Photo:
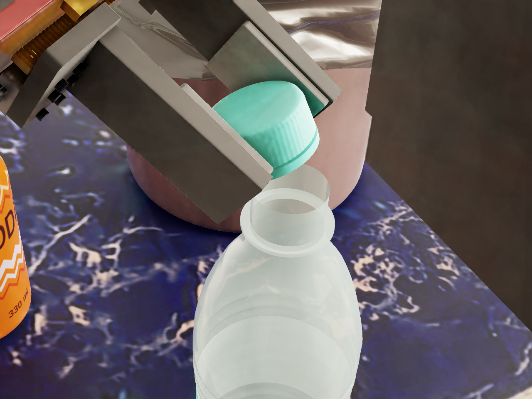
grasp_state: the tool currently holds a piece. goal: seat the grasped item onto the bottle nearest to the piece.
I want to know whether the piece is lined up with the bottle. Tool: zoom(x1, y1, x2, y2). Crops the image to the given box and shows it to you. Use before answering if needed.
zoom(110, 50, 360, 300)
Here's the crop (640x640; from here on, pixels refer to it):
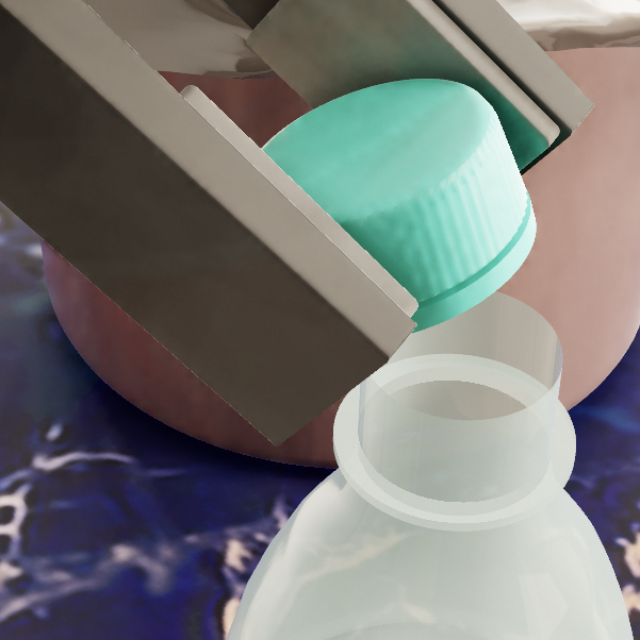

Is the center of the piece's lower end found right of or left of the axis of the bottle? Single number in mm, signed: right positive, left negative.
-7.9

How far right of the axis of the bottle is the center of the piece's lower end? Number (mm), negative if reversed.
-7.9

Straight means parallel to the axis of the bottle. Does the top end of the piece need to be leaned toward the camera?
Yes

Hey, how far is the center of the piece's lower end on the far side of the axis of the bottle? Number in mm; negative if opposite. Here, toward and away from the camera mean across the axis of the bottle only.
1.0

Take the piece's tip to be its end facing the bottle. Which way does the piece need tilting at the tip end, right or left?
Left

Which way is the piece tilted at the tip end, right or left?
Right
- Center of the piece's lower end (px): [406, 259]
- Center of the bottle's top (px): [455, 432]
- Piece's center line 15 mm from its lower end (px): [368, 158]
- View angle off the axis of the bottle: 46°
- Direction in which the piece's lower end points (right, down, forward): [0.31, 0.77, 0.55]
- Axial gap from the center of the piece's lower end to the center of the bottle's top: 28.0 mm
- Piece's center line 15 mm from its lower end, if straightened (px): [413, 162]
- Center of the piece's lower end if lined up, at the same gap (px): [469, 269]
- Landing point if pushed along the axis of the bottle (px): [396, 422]
